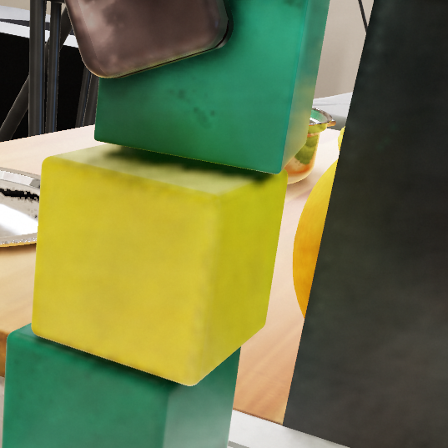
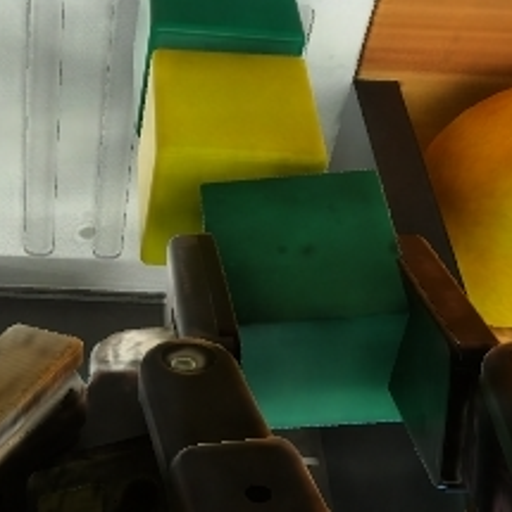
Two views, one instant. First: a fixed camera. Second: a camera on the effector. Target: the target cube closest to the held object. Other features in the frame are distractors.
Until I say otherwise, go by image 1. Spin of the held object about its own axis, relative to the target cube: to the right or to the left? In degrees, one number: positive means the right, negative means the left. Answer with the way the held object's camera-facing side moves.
11

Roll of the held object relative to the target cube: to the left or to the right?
right

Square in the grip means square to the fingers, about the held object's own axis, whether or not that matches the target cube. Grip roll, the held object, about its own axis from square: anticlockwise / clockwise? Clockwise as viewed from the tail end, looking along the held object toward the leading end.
anticlockwise

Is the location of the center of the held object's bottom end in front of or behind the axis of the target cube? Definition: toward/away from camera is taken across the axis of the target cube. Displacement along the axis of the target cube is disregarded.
behind

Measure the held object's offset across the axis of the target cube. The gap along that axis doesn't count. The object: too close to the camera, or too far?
Too far

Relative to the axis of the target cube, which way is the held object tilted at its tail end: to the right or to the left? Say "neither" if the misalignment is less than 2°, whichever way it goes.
neither
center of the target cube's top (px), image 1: [173, 160]
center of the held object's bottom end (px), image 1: [207, 143]
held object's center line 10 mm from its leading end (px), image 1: [215, 82]
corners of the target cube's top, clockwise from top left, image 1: [38, 152], [138, 132], [292, 167], [219, 198]
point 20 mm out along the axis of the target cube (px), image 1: [189, 29]
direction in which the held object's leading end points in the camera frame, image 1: [-0.14, 0.95, 0.30]
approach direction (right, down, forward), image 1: [-0.14, 0.94, 0.30]
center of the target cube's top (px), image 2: [230, 218]
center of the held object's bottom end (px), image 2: [288, 232]
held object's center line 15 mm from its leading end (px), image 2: [300, 301]
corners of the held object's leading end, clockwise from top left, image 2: [199, 181], [377, 166], [369, 278], [209, 290]
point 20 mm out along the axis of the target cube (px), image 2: [241, 311]
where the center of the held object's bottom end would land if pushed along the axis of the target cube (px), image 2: [287, 225]
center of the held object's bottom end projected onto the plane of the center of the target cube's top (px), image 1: [206, 153]
